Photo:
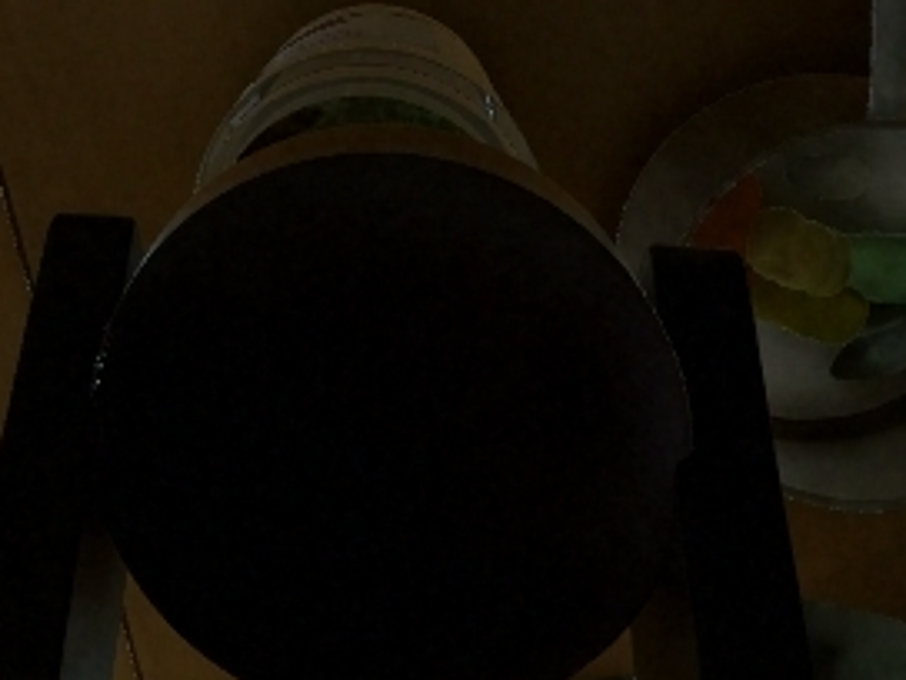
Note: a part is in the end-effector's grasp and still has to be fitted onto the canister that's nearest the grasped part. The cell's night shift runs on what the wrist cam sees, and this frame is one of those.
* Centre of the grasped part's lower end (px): (381, 387)
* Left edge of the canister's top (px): (188, 239)
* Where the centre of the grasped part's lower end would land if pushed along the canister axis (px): (383, 272)

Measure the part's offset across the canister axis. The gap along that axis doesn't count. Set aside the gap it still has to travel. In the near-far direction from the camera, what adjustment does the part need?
Move it nearer the camera.

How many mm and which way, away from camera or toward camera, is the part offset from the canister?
2.1 mm away from the camera.

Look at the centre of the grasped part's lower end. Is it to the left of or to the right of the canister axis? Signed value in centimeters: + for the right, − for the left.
+0.22
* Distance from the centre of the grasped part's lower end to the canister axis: 0.31 cm
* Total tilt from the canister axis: 1°
